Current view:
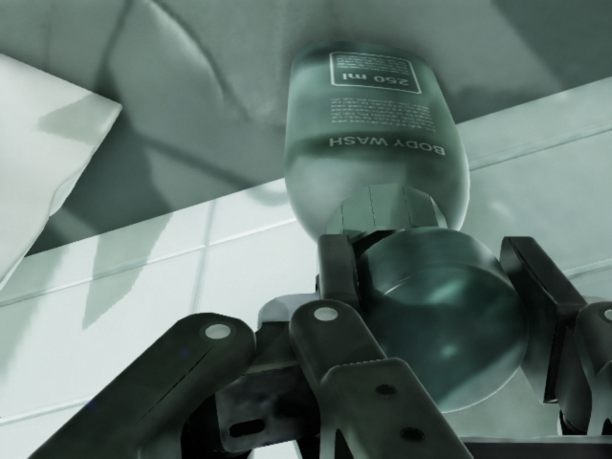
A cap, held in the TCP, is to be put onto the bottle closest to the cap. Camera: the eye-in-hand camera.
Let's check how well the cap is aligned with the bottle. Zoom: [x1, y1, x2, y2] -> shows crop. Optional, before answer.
[220, 130, 540, 450]
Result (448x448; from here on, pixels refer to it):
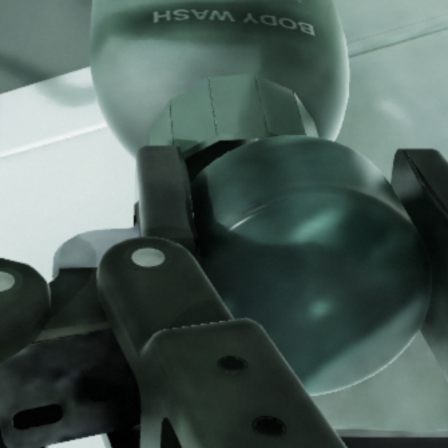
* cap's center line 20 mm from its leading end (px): [307, 290]
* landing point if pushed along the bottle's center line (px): [275, 188]

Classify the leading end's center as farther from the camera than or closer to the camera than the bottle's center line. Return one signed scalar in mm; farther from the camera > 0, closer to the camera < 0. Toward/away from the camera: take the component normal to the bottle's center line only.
-2.5
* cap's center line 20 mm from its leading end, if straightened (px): [304, 311]

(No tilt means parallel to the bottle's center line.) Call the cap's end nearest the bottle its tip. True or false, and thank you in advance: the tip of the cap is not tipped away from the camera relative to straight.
False

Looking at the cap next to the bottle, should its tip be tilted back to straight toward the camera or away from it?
Its tip should be tilted back toward the camera.
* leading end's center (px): [284, 228]
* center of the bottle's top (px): [241, 206]

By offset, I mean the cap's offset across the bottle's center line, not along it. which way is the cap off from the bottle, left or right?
right

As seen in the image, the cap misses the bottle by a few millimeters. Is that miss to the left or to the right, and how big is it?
To the right, 6.5 mm

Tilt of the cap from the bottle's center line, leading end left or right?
left

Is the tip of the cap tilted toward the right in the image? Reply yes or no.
no
